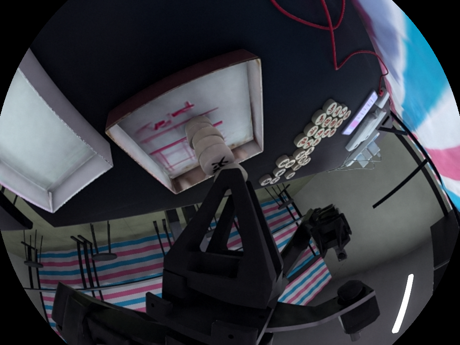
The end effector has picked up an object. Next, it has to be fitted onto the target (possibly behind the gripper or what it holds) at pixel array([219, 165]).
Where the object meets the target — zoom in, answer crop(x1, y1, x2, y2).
crop(170, 100, 270, 200)
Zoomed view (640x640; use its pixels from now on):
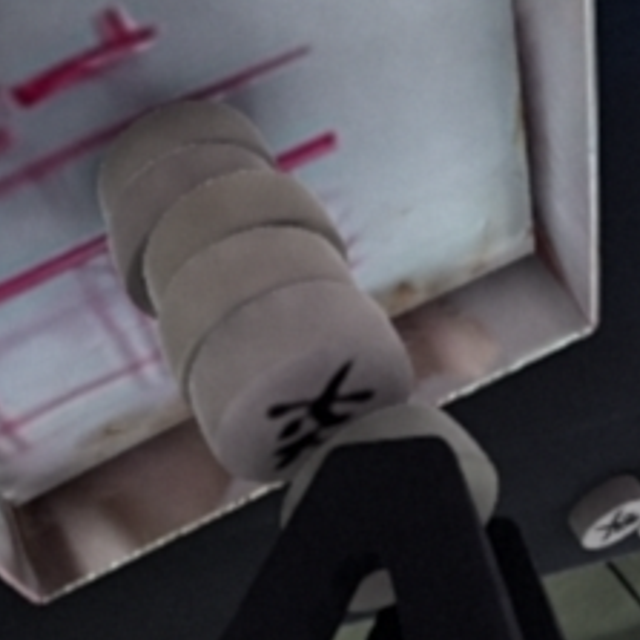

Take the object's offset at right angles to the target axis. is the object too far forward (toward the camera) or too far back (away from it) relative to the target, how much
too far back, 11.0 mm

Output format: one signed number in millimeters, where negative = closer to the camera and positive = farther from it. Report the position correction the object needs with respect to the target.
-11.0

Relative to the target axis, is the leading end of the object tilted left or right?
Left

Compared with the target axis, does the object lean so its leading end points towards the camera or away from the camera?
Away
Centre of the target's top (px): (318, 419)
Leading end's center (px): (368, 482)
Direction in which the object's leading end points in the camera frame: [-0.54, -0.64, 0.54]
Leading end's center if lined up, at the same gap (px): (334, 450)
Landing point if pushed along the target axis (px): (352, 452)
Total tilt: 10.9°
